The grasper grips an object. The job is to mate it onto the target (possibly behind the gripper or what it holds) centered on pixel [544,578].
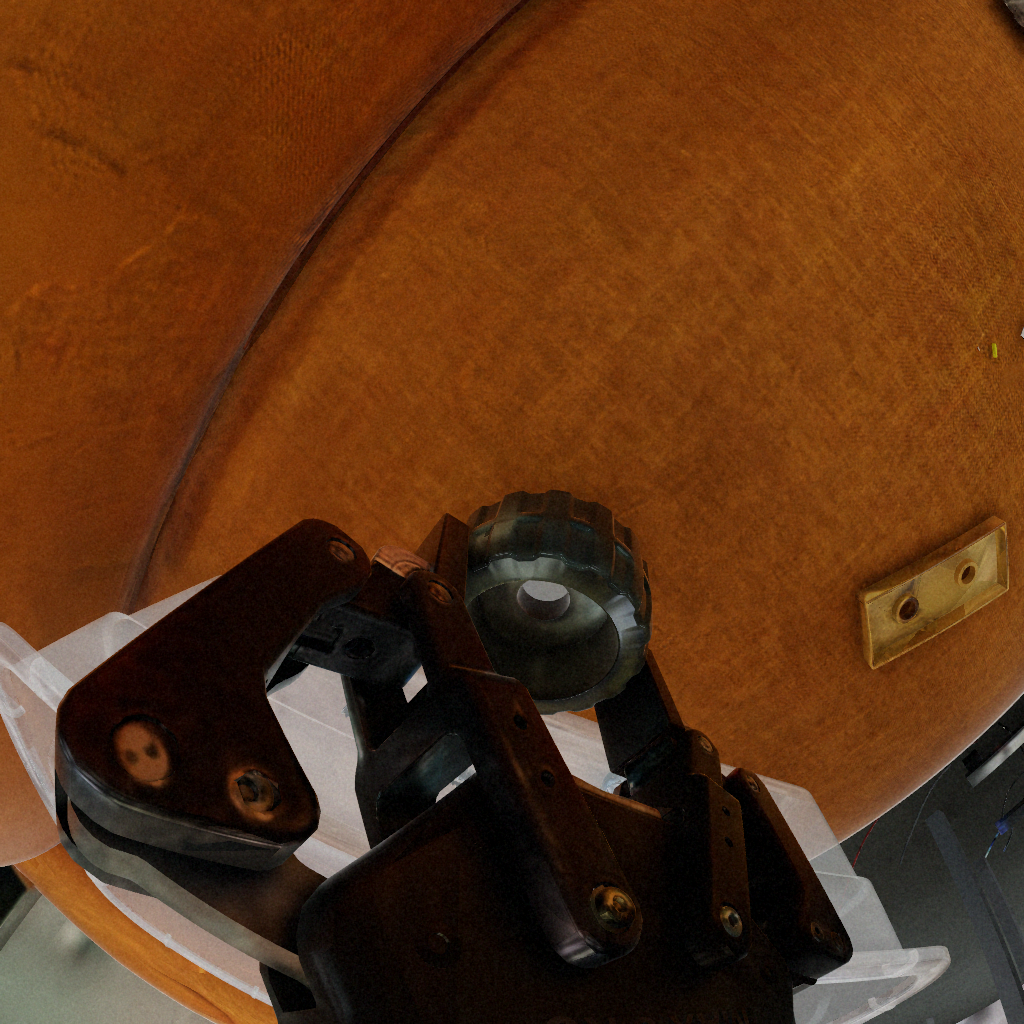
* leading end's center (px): [546, 579]
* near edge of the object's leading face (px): [559, 488]
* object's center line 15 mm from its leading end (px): [541, 610]
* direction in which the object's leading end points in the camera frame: [0.14, -0.47, 0.87]
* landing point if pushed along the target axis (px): [547, 570]
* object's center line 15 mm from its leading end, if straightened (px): [542, 604]
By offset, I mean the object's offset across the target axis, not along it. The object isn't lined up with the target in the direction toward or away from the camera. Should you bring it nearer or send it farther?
Farther
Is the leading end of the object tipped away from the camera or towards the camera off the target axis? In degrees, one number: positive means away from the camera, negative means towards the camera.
-8
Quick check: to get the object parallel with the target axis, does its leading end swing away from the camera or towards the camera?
away
